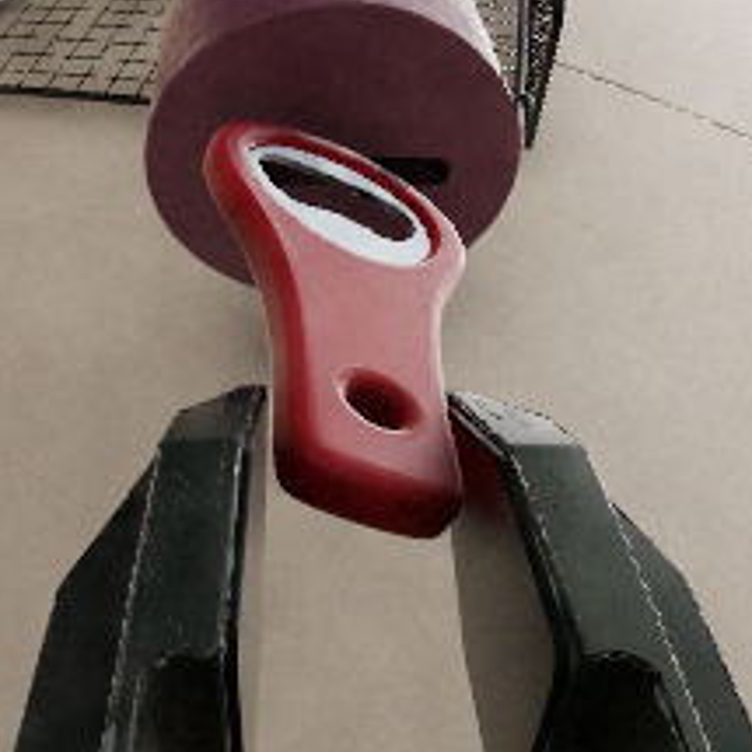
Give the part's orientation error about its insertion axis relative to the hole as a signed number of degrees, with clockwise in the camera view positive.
23°
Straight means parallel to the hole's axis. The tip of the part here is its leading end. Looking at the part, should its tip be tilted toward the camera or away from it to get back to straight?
toward
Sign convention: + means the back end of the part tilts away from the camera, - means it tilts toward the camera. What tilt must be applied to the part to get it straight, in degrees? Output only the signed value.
+17
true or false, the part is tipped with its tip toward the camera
false
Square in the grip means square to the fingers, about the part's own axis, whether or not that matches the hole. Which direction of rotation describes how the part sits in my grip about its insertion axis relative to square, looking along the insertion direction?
Clockwise
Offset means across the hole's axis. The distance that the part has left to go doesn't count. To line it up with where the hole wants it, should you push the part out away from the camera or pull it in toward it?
Push out
